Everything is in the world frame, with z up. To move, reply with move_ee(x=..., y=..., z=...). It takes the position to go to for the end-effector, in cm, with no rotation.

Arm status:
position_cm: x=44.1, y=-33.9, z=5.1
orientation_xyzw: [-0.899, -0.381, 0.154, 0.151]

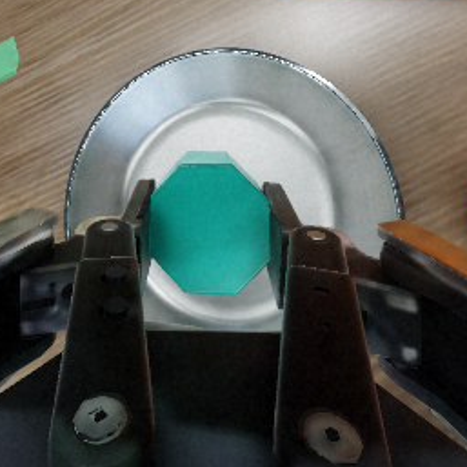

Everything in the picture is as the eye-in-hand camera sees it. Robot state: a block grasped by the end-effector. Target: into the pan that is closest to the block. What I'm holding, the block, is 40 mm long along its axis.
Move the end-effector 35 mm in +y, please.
move_ee(x=44.1, y=-30.4, z=5.1)

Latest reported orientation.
[-0.899, -0.381, 0.154, 0.151]
